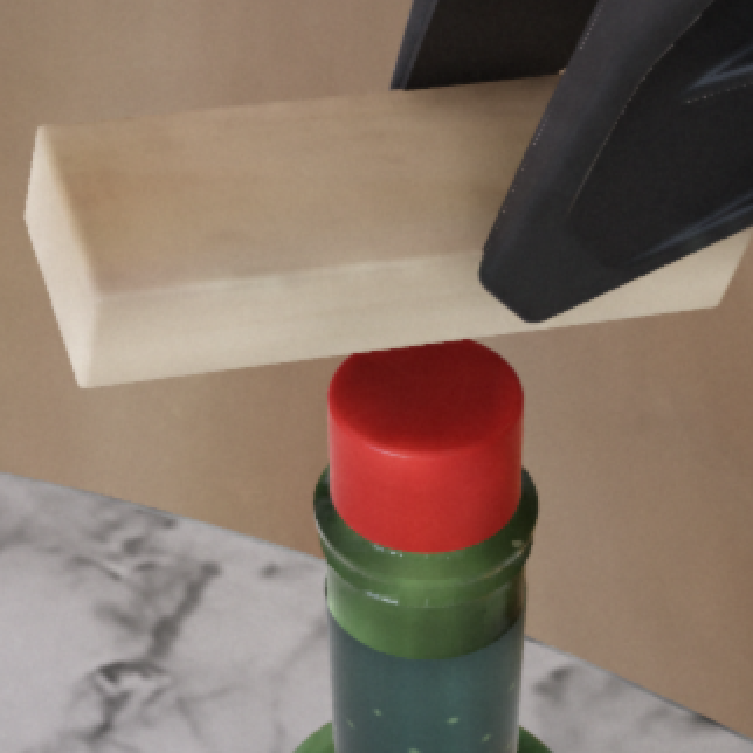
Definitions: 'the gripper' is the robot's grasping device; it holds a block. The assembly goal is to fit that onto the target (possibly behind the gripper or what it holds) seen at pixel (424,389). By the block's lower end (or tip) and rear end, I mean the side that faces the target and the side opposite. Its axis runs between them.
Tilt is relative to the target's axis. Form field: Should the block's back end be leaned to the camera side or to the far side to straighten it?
The back end should be leaned 9.7° to the far side.
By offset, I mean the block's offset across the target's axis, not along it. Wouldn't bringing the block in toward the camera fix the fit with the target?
No
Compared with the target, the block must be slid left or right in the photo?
Right
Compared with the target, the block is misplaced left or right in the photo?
Left
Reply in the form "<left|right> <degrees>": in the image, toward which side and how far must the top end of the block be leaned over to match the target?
left 12.9
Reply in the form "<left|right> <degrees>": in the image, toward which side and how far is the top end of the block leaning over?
right 12.9
